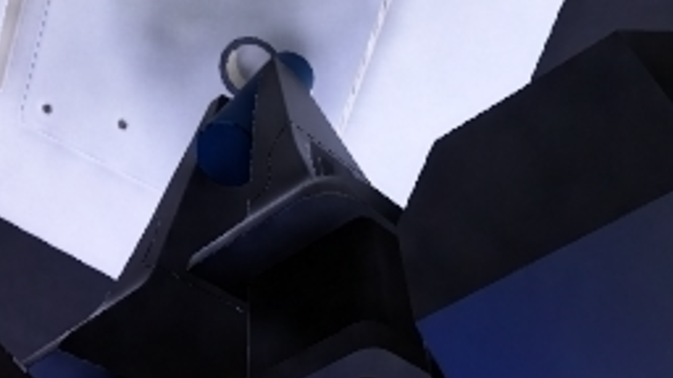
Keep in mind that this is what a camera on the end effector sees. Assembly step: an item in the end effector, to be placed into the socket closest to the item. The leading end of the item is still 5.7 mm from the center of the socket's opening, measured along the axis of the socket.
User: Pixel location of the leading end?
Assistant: [289, 75]
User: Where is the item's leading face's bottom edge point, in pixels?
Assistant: [289, 101]
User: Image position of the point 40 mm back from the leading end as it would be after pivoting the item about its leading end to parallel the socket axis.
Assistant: [241, 133]
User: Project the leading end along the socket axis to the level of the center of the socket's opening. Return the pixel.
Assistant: [294, 69]
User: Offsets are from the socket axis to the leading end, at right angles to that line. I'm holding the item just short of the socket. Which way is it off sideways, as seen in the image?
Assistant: Right.
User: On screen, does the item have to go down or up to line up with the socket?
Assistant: Down
